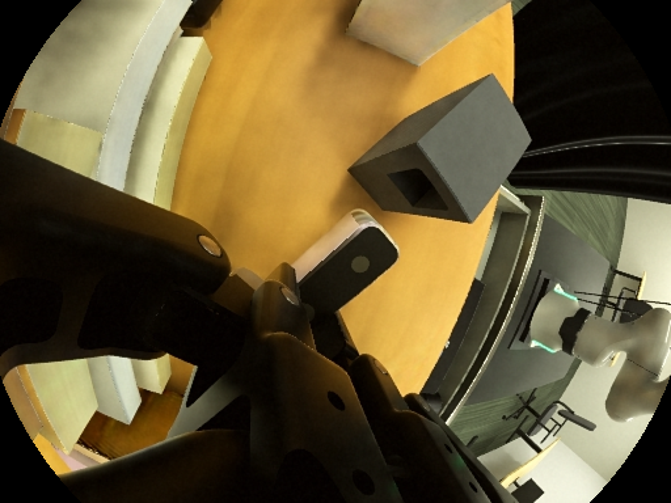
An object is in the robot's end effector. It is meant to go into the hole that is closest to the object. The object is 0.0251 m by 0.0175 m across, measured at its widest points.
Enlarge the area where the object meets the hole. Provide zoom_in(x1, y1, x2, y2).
zoom_in(240, 110, 510, 380)
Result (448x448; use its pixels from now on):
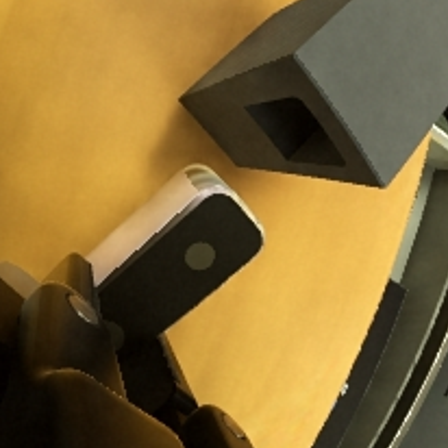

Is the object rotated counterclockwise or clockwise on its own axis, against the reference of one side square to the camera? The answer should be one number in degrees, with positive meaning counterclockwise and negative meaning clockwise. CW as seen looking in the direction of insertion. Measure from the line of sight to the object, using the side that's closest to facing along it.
-20

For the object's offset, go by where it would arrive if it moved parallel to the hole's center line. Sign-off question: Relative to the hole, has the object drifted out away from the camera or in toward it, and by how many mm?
In toward the camera, 2.3 mm

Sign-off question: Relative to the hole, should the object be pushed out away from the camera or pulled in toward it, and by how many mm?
Out away from the camera, 2.3 mm

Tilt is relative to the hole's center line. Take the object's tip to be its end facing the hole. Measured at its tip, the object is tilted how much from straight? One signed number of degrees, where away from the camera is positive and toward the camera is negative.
-11°

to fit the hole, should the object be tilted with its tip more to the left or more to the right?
left

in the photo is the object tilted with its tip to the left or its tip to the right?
right

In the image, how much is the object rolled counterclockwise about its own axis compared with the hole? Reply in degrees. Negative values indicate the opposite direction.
0

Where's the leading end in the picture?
[234, 193]

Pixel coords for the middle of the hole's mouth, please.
[292, 133]

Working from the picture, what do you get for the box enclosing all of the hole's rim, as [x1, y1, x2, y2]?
[242, 95, 350, 167]

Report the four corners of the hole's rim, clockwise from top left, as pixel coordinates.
[242, 106], [299, 95], [350, 167], [287, 161]

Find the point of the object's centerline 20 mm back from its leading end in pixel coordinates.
[164, 255]

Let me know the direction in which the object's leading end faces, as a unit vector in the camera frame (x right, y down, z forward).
[0.73, -0.65, -0.18]

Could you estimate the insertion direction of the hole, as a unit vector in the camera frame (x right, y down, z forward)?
[0.70, -0.71, 0.01]

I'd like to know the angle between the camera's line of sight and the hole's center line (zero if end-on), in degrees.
66°

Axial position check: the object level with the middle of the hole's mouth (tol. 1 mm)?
No

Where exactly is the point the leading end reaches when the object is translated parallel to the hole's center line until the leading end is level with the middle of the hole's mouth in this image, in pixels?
[295, 130]

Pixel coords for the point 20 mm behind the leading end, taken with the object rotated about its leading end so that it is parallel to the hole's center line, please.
[167, 262]

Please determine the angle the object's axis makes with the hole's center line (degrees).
11°
